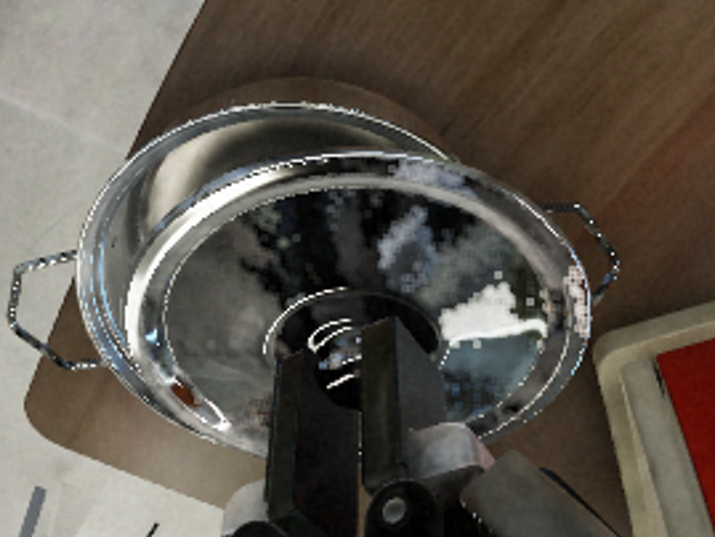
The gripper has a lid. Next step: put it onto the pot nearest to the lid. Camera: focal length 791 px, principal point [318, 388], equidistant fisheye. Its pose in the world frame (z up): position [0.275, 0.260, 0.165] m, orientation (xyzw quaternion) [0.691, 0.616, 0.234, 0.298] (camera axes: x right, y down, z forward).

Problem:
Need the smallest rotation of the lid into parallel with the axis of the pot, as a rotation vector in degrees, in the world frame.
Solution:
[0, -8, 0]
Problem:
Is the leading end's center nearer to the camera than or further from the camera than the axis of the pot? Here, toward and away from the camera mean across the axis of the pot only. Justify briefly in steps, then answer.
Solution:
Leading end at [355, 338], pot at [294, 310]
Gap along the axis ≈ 9.9 mm
Pushed straight on, it lands at [356, 309]
Its miss has a component of 5.3 px nearer to the camera
Scale that way ≈ 3.56 px/mm
Offset = 5.3 / 3.56 = 1.5 mm
=> Nearer
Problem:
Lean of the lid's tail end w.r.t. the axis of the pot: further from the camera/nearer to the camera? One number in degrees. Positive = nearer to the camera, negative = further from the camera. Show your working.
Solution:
If it were straight, the lid would be seen about 41° from end-on
It's seen about 49° from end-on
Its tail end leans 49 - 41 = 8° further from the camera, so its leading end points nearer to the camera
=> -8
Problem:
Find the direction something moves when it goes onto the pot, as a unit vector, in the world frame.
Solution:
[0.00, 0.00, -1.00]
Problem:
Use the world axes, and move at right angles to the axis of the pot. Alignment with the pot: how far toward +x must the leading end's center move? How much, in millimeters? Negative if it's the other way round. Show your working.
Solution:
Move to the right ≈ -13.5 mm, along [0.17, 0.99, 0.00]
Move further from the camera ≈ 1.5 mm, along [0.99, -0.17, 0.00]
x: -13.5 × 0.17 + 1.5 × 0.99 = -0.8 mm
=> -0.8
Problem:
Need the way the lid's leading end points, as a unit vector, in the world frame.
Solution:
[-0.14, 0.00, -0.99]
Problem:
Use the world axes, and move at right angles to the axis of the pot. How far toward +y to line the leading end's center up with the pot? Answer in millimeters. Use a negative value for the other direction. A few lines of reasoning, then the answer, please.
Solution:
Move to the right ≈ -13.5 mm, along [0.17, 0.99, 0.00]
Move further from the camera ≈ 1.5 mm, along [0.99, -0.17, 0.00]
y: -13.5 × 0.99 + 1.5 × -0.17 = -13.6 mm
=> -13.6
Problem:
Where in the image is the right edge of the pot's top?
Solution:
[517, 325]
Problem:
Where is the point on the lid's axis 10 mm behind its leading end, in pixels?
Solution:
[356, 375]
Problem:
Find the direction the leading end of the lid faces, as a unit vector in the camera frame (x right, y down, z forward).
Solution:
[0.03, -0.79, 0.61]
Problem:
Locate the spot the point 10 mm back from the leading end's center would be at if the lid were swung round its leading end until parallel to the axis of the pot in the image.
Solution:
[355, 371]
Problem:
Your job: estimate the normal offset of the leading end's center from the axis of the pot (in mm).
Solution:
13.6 mm
